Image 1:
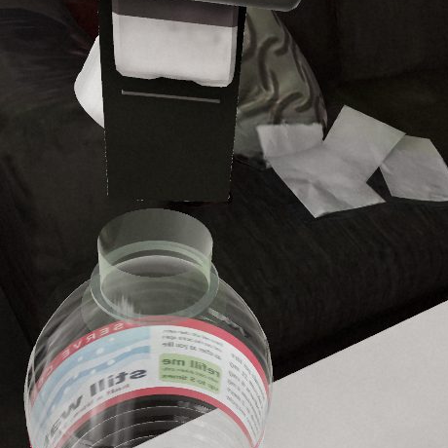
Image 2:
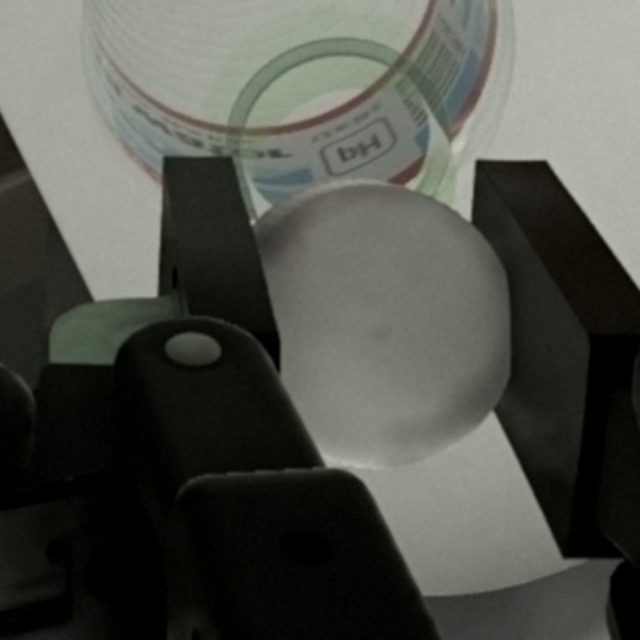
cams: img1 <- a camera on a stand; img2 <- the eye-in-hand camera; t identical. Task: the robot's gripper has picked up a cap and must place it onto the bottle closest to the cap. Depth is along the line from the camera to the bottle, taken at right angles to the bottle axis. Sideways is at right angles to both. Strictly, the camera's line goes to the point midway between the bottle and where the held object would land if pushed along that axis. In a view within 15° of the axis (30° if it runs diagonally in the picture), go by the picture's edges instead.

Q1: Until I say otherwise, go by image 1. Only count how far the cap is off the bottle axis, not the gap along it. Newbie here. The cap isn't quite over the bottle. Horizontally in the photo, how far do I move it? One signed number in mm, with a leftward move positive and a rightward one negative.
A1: -1.5 mm
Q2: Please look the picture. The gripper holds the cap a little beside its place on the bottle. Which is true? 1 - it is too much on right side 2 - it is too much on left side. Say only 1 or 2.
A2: 2
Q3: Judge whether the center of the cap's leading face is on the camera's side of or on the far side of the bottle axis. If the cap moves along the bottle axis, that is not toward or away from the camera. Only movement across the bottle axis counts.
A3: Far side
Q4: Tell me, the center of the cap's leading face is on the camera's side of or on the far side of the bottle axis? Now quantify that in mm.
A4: Far side, 4.5 mm
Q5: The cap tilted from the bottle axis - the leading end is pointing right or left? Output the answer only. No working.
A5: Left
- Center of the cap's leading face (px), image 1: (147, 114)
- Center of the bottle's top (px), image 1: (156, 277)
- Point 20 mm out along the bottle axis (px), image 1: (156, 207)
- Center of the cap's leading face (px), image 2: (355, 314)
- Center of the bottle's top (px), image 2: (338, 147)
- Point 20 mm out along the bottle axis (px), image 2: (367, 217)
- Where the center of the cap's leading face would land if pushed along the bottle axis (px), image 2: (301, 159)
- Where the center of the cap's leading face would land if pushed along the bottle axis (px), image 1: (149, 264)
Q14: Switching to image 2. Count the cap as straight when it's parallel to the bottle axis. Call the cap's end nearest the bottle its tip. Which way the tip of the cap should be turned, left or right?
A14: It should be turned to the right.
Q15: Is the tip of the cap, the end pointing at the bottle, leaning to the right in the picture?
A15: No
